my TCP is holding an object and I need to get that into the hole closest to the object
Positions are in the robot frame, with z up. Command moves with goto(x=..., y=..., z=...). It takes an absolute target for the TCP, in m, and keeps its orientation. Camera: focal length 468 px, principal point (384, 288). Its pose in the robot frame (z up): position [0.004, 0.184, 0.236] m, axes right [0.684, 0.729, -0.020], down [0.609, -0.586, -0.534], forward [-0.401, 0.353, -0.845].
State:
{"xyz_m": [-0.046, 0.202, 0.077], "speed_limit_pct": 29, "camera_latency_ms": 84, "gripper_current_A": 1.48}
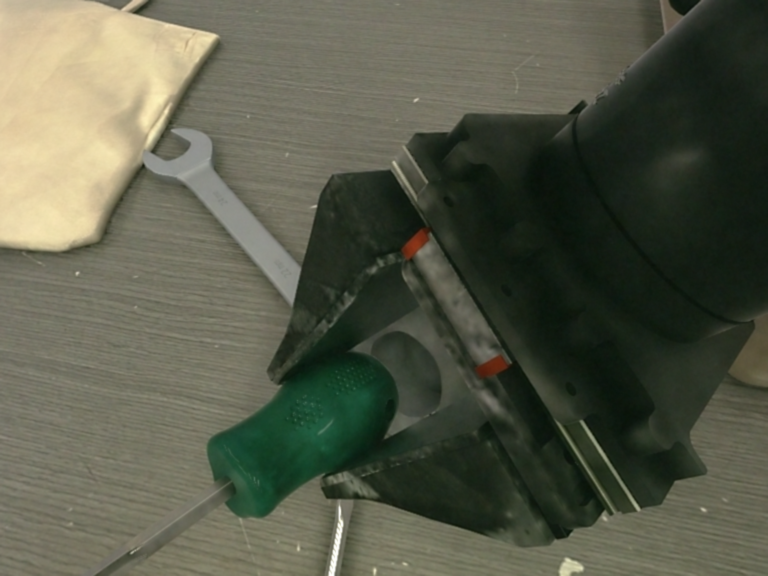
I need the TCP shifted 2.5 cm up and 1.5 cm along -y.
goto(x=-0.046, y=0.187, z=0.102)
